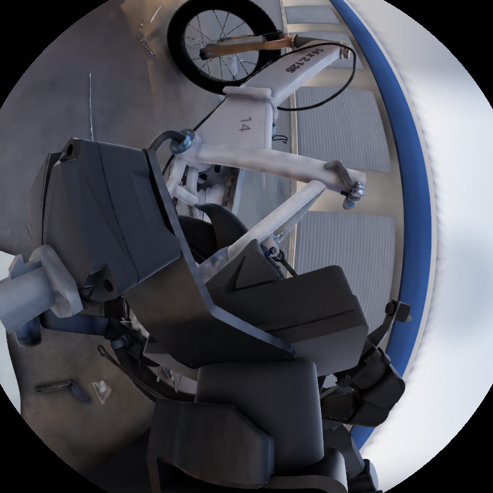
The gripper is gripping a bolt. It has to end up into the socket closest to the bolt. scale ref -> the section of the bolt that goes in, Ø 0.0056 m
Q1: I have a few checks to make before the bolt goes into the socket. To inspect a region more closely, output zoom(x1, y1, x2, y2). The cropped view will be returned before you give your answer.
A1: zoom(220, 190, 320, 290)
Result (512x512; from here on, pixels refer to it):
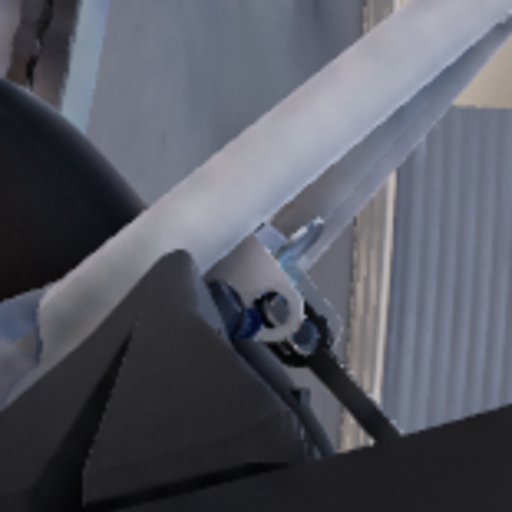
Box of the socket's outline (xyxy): [251, 290, 289, 328]
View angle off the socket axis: 9°
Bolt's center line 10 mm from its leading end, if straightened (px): (237, 320)
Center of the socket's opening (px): (270, 310)
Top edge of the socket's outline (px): (270, 290)
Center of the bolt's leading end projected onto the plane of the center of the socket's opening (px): (249, 323)
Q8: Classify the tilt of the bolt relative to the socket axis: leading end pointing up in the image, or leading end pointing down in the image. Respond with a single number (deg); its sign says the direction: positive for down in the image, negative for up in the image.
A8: +3
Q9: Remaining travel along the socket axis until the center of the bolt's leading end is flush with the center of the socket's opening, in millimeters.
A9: Hard to tell when looking along the axis: about 0 to 19 mm. A look from the side would settle it.
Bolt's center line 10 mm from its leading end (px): (227, 318)
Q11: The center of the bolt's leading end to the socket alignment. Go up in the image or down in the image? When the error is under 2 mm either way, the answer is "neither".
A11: Up
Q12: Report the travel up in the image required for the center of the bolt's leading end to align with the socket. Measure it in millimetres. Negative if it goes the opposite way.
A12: +3
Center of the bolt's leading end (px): (247, 323)
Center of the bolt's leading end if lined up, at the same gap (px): (268, 309)
